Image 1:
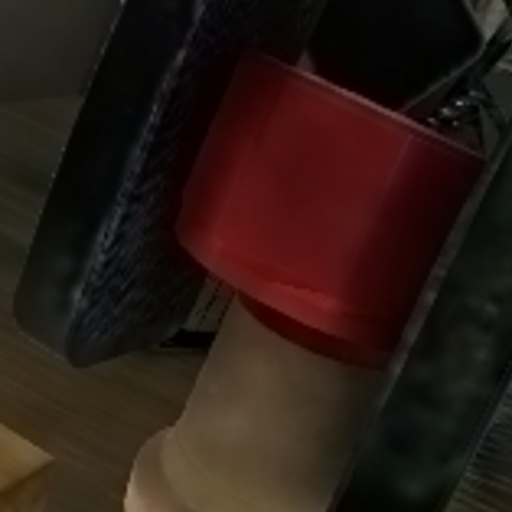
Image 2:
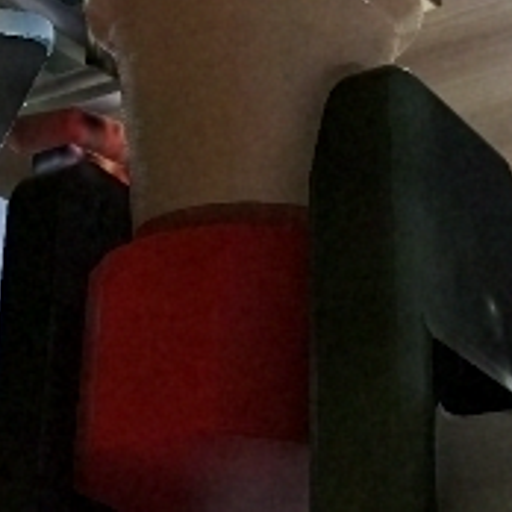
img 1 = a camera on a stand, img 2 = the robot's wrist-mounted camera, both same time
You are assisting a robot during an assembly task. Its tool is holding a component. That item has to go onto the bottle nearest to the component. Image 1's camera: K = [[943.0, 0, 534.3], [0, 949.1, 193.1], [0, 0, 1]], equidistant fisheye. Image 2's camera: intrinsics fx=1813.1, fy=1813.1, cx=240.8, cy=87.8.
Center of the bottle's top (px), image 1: (338, 320)
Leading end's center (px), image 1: (310, 286)
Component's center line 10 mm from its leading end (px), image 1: (360, 171)
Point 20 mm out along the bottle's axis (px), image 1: (422, 92)
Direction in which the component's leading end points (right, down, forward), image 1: [-0.42, 0.91, 0.03]
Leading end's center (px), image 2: (246, 293)
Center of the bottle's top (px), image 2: (252, 242)
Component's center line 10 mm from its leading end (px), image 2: (243, 420)
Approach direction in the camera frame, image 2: [0.01, -0.92, 0.40]
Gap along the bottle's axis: 2.7 mm
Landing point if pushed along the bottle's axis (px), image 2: (247, 258)
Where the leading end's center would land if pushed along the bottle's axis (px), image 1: (300, 316)

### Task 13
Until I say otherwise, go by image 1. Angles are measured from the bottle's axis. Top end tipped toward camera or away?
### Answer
away

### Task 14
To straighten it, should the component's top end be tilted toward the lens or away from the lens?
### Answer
Toward the lens, 5.4 degrees.

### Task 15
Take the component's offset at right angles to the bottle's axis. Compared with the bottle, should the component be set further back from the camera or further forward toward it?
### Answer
Further back

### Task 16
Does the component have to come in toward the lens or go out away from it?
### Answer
out

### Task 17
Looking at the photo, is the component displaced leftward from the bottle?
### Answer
Yes

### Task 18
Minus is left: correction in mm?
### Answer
3.1 mm

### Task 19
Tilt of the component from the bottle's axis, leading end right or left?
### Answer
Left
